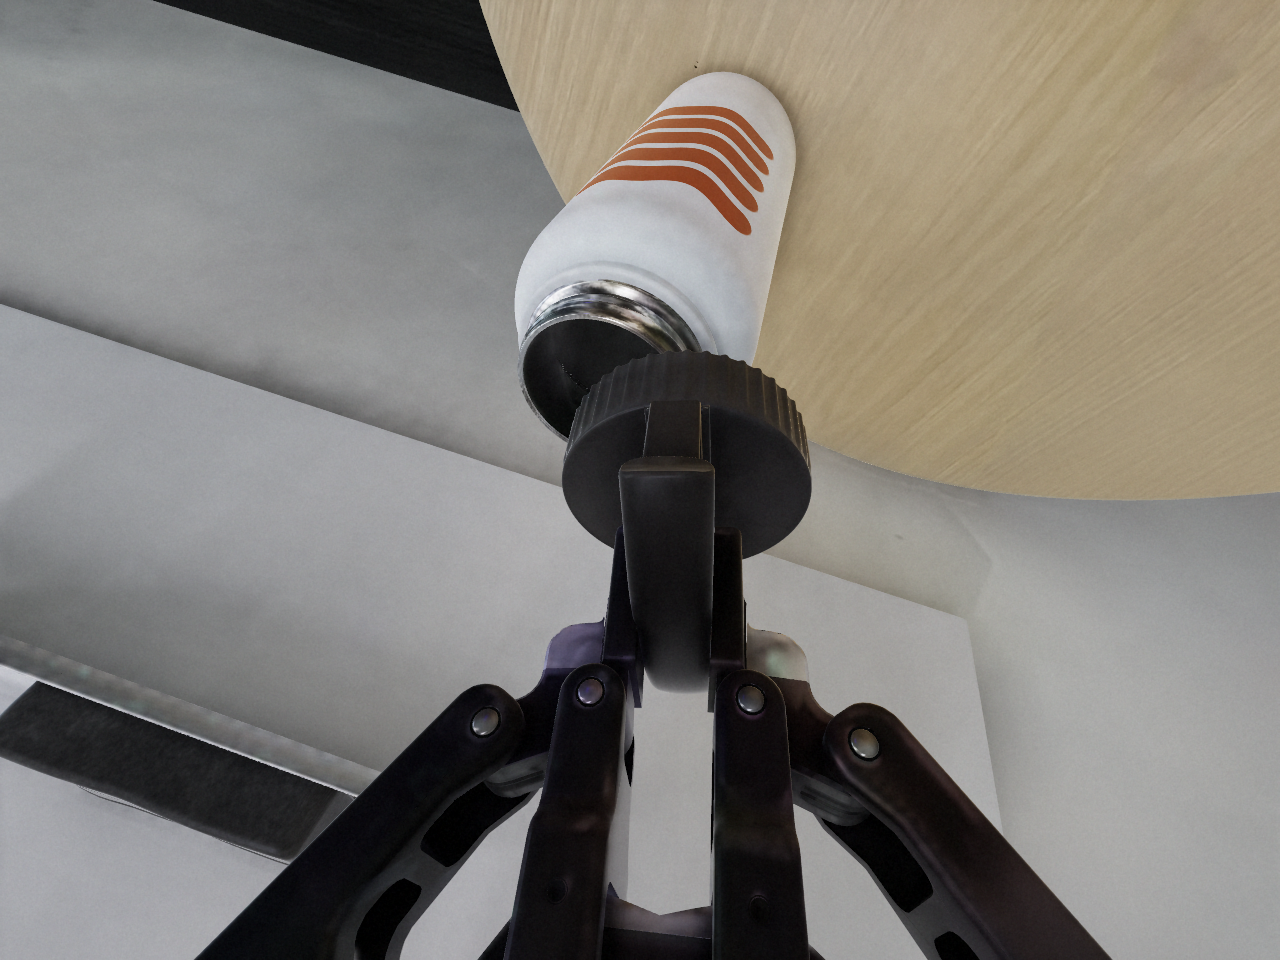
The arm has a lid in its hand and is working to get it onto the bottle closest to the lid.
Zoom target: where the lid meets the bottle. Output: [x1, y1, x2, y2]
[360, 190, 970, 800]
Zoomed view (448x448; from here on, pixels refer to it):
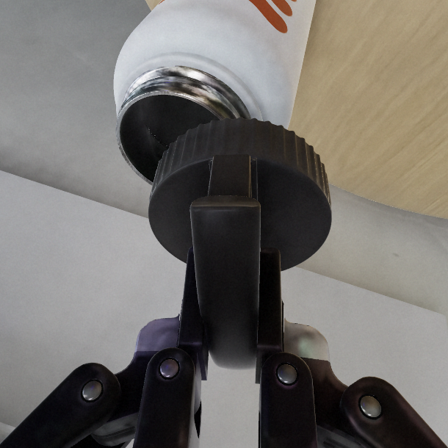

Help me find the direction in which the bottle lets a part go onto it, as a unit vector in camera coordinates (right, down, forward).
[0.26, -0.71, 0.65]

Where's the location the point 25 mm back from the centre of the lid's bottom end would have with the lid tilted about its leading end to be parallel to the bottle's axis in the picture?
(225, 234)

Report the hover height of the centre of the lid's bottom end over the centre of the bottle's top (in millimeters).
13

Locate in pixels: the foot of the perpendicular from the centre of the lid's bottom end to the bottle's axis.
(166, 170)

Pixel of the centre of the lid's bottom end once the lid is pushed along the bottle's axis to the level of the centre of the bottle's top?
(245, 168)

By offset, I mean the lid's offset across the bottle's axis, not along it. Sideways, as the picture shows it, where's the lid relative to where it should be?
Too far right

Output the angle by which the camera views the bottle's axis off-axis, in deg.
42.9

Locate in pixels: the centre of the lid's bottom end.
(239, 188)

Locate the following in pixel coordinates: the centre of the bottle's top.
(176, 151)
